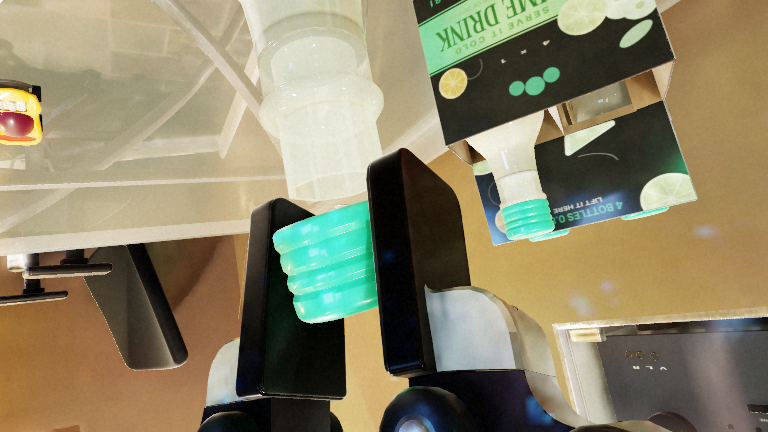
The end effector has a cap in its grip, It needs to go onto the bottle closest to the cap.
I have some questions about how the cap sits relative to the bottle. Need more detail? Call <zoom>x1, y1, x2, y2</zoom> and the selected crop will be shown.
<zoom>200, 80, 450, 330</zoom>
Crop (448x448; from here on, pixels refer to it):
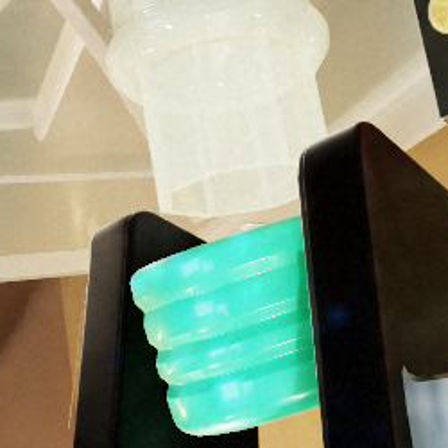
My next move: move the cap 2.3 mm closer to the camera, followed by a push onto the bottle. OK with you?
No. That move goes the wrong way. Tilt the cap's rear end 7° left and 9° closer to the camera, pivoting on its leading end. Move the cap 2.3 mm farther from the camera. Then guide it straight on.
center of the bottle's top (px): (245, 191)
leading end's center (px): (245, 238)
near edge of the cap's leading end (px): (246, 229)
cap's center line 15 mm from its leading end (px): (289, 373)
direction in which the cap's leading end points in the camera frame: [-0.31, -0.95, 0.02]
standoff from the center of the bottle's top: 5.8 mm
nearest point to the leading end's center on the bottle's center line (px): (254, 241)
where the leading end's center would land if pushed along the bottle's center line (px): (236, 187)
